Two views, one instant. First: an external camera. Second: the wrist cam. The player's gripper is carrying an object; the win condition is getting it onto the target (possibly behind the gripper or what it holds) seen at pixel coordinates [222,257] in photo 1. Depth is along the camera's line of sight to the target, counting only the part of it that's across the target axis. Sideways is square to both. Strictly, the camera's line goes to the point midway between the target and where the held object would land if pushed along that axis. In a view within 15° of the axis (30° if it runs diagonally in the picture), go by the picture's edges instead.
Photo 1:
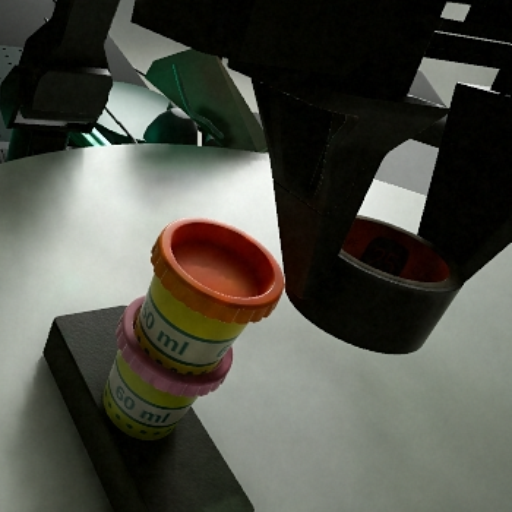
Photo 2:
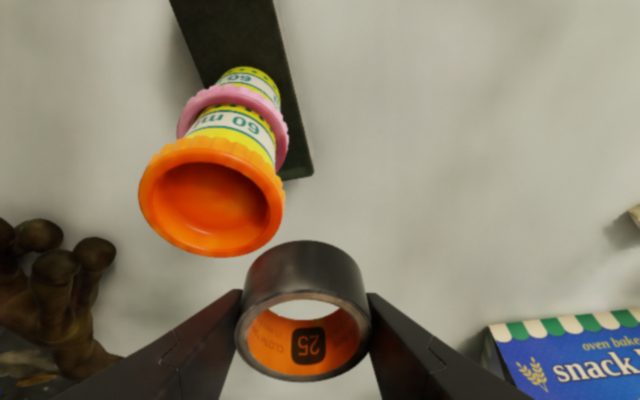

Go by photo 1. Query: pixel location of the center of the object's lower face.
x=351, y=308

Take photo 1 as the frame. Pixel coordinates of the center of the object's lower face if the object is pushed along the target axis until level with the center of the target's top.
x=338, y=323

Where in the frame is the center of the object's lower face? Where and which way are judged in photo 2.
x=304, y=286

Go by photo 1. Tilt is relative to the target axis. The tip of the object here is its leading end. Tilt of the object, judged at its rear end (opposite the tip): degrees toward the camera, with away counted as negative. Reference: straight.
-6°

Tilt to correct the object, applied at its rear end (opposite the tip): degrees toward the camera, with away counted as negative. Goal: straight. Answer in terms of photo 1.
6°

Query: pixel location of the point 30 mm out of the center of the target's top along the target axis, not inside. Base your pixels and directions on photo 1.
x=255, y=195

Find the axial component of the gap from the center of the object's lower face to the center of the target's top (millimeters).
8 mm

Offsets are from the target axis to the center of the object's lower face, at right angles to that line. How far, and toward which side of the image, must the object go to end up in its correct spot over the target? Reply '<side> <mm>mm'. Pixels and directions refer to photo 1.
left 46mm

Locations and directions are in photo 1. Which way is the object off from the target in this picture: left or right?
right

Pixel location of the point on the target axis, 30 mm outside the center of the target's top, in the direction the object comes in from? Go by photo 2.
x=188, y=279

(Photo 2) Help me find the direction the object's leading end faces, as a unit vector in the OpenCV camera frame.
[-0.02, -0.49, 0.87]

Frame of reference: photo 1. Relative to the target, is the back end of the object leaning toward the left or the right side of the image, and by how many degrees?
Toward the left side, 7 degrees

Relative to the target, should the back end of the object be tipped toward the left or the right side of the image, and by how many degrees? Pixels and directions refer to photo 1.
Toward the right side, 7 degrees

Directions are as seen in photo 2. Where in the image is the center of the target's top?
x=211, y=211

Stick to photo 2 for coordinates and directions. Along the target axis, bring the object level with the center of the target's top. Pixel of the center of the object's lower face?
x=304, y=270

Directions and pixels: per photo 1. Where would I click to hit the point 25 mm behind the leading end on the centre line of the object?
x=384, y=248
